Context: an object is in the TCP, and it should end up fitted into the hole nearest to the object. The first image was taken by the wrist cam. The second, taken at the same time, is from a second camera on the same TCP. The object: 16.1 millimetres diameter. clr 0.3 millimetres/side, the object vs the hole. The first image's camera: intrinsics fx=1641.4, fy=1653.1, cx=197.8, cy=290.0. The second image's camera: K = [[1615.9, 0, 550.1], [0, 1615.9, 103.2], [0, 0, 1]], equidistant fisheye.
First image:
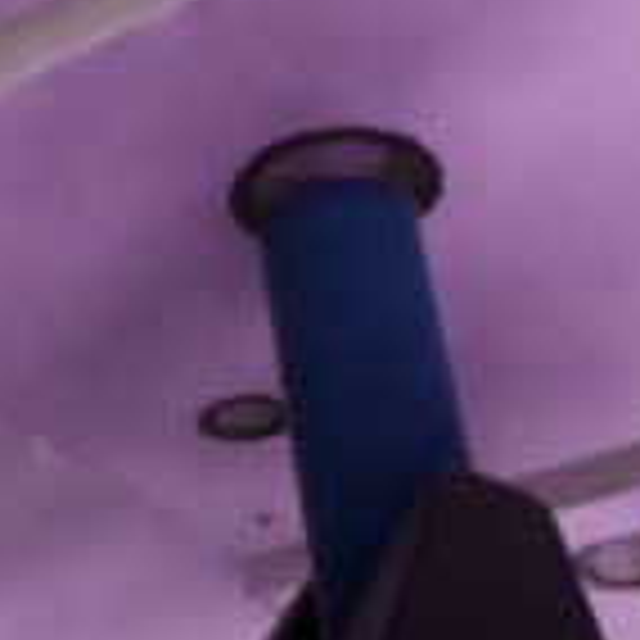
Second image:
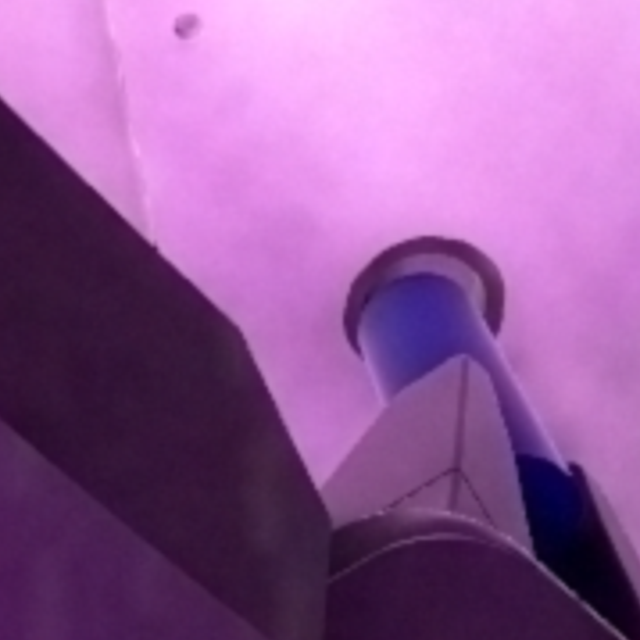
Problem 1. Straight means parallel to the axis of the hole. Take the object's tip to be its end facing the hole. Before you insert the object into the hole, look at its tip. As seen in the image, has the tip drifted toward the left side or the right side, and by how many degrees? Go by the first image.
The left side, 3 degrees
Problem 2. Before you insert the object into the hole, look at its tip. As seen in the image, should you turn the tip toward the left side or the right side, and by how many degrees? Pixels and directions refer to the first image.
The right side, 3 degrees
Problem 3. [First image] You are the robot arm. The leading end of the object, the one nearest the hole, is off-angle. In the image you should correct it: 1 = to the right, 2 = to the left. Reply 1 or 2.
1
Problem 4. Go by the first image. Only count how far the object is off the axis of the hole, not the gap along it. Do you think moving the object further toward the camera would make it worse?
Yes
